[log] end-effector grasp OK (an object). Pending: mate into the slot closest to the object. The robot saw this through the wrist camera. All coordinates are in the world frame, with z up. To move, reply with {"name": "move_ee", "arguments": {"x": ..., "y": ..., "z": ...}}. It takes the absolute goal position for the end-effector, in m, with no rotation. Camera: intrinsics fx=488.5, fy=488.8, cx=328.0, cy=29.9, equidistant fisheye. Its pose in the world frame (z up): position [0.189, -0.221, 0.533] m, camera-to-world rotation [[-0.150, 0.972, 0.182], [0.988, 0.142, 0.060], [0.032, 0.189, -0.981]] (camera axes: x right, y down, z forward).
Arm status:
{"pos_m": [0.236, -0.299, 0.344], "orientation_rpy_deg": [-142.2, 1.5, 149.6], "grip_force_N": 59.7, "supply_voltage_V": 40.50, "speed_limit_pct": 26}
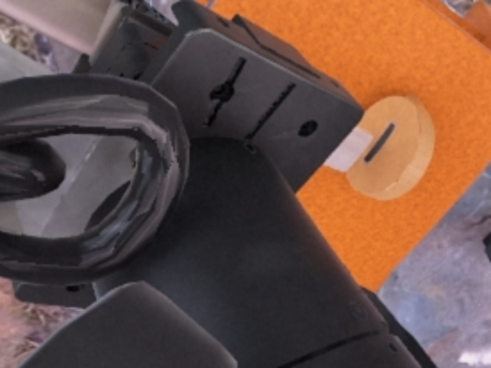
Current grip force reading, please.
59.7 N
